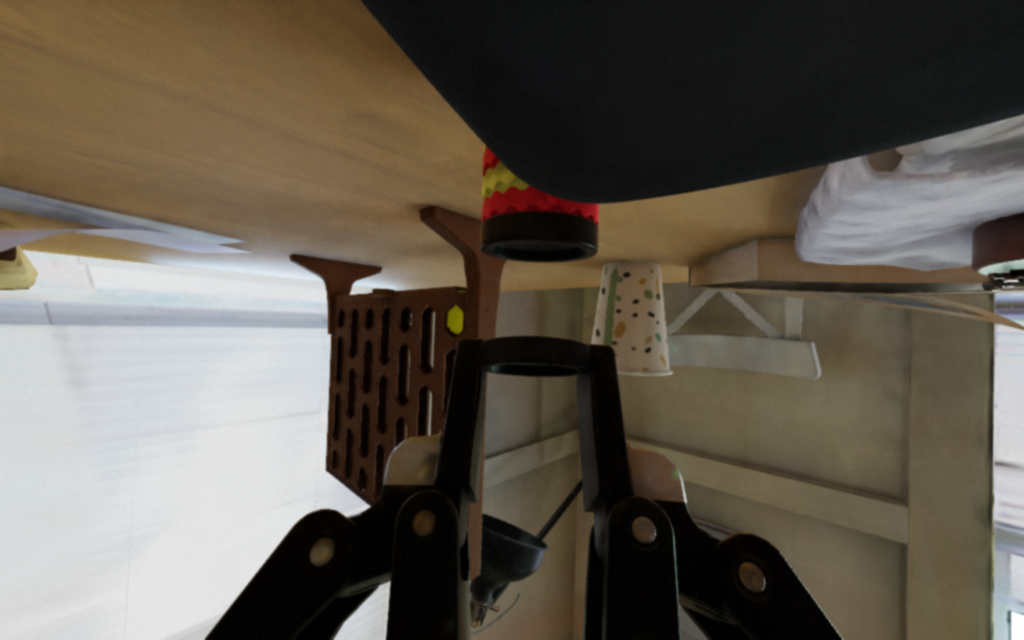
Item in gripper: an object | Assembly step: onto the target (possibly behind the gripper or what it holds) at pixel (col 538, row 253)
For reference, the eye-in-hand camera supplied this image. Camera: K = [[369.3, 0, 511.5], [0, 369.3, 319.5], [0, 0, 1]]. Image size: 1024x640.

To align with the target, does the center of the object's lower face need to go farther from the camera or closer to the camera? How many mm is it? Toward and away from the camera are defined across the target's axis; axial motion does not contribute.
1.5 mm closer

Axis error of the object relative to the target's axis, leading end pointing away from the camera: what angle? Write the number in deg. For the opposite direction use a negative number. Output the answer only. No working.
14

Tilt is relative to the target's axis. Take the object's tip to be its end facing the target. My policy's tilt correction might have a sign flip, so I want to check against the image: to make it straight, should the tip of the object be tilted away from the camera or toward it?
The tip should be tilted toward the camera.
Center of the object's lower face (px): (534, 347)
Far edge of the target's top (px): (537, 263)
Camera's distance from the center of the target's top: 10.4 cm
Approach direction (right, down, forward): [0.04, -1.00, 0.02]
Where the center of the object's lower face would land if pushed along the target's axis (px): (537, 254)
